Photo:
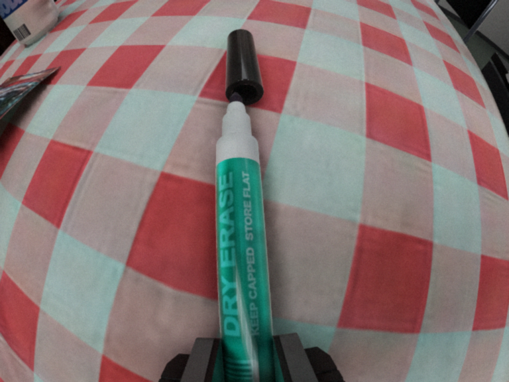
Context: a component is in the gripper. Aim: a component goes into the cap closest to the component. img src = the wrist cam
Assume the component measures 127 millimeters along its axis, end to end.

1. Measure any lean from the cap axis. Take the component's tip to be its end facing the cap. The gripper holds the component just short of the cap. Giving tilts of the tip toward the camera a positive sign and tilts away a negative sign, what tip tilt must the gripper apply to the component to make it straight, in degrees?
+3°
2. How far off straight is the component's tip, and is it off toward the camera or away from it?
3°, away from the camera
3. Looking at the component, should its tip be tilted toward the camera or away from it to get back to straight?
toward
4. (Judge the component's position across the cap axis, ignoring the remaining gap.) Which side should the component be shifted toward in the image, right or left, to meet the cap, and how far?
Right, 3.7 mm
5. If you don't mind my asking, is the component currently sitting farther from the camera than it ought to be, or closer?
closer
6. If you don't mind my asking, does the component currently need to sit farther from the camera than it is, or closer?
farther
